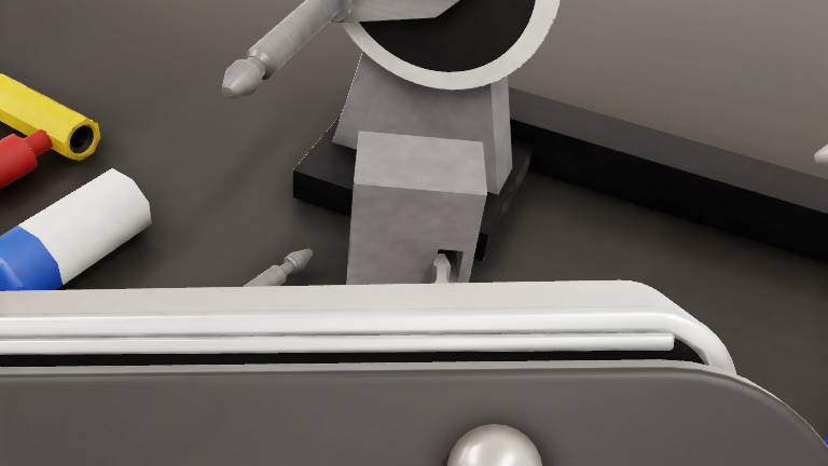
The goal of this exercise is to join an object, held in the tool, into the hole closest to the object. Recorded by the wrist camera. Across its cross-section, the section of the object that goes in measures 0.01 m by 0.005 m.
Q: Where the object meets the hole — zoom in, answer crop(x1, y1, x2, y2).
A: crop(380, 190, 490, 300)
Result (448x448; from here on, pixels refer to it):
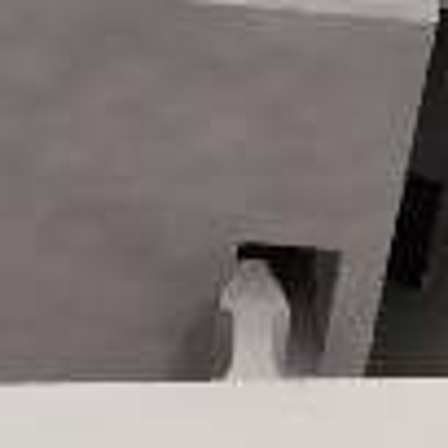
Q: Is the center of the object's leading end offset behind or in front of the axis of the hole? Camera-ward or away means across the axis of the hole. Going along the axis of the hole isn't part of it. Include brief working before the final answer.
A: Leading end at (249, 293), hole at (279, 308)
Gap along the axis ≈ 0.6 mm
Pushed straight in, it lands at (249, 287)
Its miss has a component of 22.4 px toward the viewer
Scale that way ≈ 10.18 px/mm
Offset = 22.4 / 10.18 = 2.2 mm
Final answer: in front
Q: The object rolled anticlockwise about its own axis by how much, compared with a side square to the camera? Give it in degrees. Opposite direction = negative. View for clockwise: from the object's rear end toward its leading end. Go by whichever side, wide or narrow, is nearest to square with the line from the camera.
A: -3
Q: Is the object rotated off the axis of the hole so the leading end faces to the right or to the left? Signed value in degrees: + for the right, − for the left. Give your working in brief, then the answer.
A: Leading end at (249, 293)
10 mm back along its center line: (249, 391)
If it were straight, that would be at (251, 393)
The difference has a component of 2.2 px to the left
At about 14.56 px/mm, that's 2.2 / 14.56 = 0.2 mm
Its rear end leans asin(0.2 / 10) = 1° that way, so its leading end points to the right
Final answer: 1
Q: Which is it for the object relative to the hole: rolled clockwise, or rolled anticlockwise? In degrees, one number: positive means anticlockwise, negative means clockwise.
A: 4
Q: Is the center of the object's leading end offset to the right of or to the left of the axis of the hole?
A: left
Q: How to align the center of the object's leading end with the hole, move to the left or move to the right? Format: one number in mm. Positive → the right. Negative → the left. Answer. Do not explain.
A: 2.1
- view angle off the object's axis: 42°
